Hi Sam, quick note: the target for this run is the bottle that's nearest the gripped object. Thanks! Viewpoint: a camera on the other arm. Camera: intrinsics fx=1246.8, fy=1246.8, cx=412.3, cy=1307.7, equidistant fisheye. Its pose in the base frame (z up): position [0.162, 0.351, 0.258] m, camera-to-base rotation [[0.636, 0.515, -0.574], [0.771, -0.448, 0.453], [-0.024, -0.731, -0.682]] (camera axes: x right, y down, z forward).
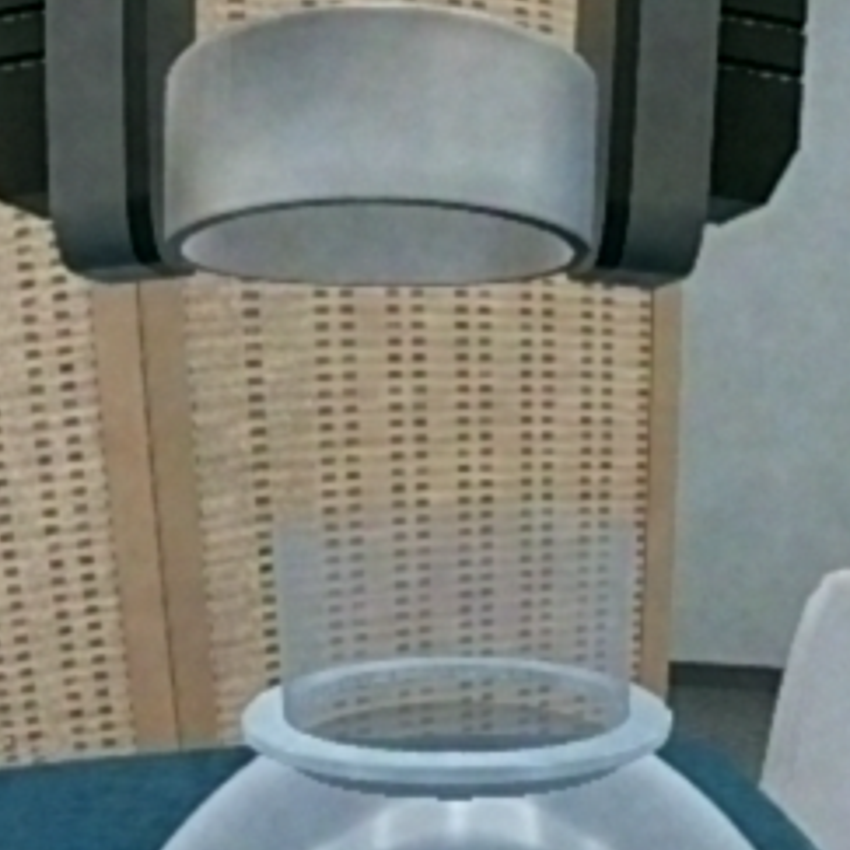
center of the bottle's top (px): x=455, y=702
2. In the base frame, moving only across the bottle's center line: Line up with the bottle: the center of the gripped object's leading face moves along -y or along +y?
-y
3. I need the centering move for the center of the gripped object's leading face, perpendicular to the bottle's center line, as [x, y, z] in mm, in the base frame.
[8.9, -1.1, 0.0]
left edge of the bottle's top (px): x=241, y=710
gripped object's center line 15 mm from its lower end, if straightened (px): x=371, y=65
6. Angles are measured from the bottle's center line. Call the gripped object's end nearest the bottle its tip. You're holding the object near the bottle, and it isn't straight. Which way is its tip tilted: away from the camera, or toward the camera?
toward
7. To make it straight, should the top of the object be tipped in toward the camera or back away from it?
It should be tipped 7.7 degrees in toward the camera.
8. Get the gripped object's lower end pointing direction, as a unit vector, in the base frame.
[0.07, -0.12, -0.99]
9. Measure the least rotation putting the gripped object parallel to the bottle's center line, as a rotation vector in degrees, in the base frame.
[7, 4, 0]
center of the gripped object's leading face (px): x=377, y=249
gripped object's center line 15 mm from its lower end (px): x=382, y=72
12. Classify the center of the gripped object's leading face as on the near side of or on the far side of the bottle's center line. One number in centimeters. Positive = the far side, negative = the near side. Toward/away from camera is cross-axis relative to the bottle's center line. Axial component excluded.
0.76
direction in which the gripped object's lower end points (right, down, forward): [-0.02, 0.82, 0.58]
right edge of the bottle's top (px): x=669, y=705
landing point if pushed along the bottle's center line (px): x=391, y=678
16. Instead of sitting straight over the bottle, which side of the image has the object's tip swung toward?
Left
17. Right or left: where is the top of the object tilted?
right
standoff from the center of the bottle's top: 3.43 cm
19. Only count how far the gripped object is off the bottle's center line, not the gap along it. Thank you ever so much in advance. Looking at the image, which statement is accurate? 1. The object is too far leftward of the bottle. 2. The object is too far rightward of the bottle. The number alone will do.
1
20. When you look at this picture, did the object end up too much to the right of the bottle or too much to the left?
left
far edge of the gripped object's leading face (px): x=381, y=287
